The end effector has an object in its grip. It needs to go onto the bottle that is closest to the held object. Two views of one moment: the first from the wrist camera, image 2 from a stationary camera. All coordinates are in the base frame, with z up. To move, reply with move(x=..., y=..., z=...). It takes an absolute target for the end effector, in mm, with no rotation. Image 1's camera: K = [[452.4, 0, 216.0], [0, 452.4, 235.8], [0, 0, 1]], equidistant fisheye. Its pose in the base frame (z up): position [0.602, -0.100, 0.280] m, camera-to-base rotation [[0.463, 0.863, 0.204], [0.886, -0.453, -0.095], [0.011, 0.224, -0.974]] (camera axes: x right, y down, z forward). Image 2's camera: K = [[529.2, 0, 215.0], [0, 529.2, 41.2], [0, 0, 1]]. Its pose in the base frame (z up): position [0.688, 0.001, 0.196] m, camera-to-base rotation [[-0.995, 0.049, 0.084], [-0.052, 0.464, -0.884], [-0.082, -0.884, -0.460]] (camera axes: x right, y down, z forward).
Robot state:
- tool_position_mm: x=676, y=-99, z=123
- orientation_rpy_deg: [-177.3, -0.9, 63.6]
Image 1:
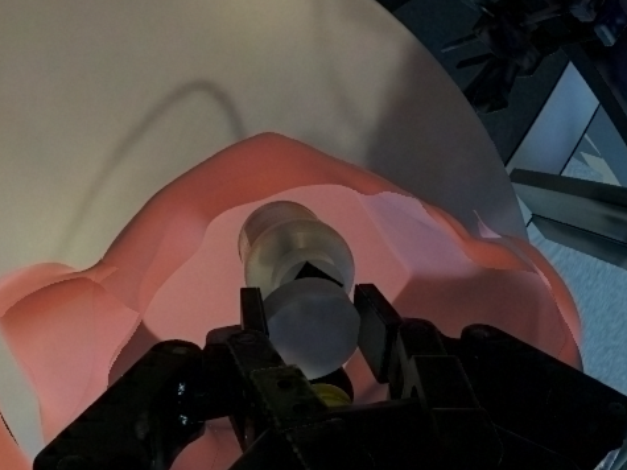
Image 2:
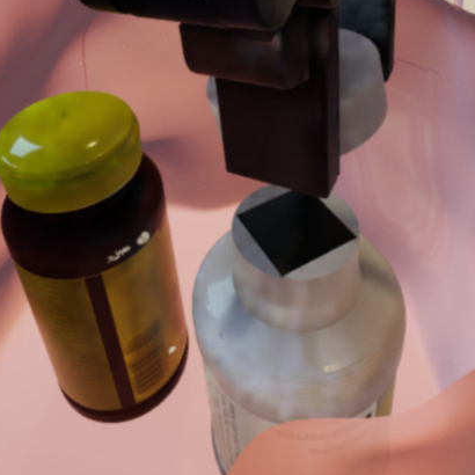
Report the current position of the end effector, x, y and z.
x=676, y=-99, z=123

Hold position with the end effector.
move(x=676, y=-99, z=123)

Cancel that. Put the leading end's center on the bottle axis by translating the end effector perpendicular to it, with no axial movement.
move(x=678, y=-90, z=123)
